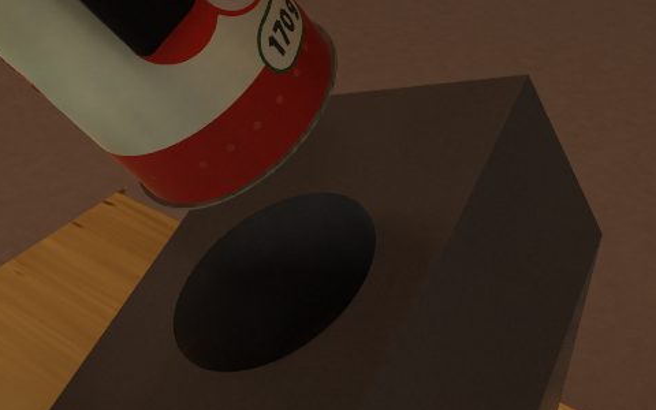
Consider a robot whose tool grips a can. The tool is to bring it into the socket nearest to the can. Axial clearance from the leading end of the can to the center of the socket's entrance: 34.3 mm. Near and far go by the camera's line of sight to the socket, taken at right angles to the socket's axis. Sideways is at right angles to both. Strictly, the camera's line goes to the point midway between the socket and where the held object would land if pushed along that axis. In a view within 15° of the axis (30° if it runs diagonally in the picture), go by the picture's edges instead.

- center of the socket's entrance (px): (270, 275)
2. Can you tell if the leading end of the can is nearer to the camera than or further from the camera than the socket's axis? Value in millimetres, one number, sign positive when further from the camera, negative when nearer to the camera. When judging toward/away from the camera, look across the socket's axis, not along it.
4
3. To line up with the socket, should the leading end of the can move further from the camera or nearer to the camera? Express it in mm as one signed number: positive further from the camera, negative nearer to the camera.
-4
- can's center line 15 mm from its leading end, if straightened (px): (190, 48)
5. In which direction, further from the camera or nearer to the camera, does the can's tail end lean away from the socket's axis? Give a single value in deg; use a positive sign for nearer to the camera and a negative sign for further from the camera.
8
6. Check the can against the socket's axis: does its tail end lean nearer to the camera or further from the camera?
nearer
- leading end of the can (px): (232, 108)
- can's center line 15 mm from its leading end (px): (185, 58)
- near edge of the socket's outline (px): (312, 339)
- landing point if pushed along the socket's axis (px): (315, 228)
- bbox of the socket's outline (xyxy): [173, 192, 375, 371]
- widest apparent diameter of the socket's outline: 233 px
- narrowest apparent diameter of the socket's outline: 137 px
